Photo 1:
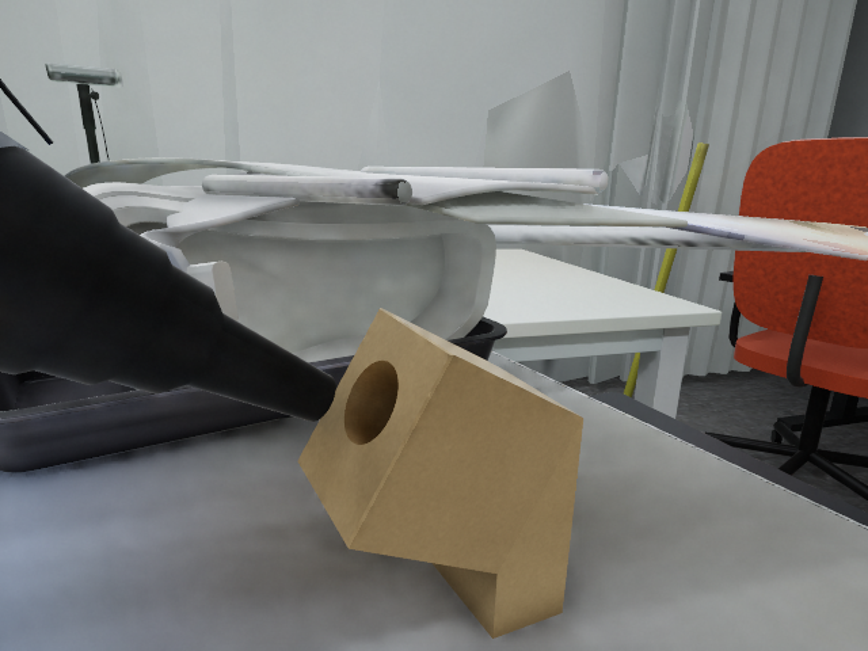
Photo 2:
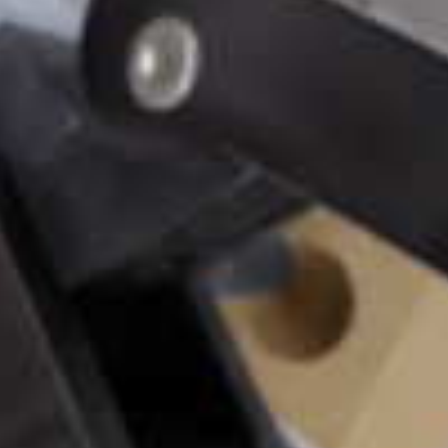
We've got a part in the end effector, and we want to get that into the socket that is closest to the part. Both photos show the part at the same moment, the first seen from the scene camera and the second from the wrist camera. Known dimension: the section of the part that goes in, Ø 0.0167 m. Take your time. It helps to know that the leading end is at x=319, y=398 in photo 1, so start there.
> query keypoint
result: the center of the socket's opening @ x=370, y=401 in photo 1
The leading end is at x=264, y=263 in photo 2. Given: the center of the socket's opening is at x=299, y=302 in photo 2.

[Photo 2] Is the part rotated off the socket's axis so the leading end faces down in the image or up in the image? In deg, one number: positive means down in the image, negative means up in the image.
-4

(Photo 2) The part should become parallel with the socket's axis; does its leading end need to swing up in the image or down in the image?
Down

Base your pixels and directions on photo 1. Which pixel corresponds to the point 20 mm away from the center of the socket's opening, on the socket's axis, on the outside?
x=285, y=370

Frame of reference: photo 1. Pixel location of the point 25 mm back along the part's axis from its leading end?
x=207, y=349

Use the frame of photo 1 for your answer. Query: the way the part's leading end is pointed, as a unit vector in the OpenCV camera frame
[0.66, 0.42, 0.62]

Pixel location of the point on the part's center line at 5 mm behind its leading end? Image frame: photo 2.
x=250, y=261

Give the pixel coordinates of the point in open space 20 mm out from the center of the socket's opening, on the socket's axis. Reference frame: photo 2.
x=237, y=285

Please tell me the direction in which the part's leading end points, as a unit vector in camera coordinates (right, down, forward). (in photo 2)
[0.47, 0.25, 0.85]

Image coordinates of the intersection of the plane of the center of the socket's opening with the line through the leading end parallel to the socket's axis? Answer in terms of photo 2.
x=291, y=271

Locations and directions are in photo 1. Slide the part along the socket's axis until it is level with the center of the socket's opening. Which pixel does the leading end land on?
x=355, y=410

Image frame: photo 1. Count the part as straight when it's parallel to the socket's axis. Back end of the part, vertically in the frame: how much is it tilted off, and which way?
3°, up

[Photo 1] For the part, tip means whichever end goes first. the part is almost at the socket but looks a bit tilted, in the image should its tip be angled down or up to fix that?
its tip should be angled up.
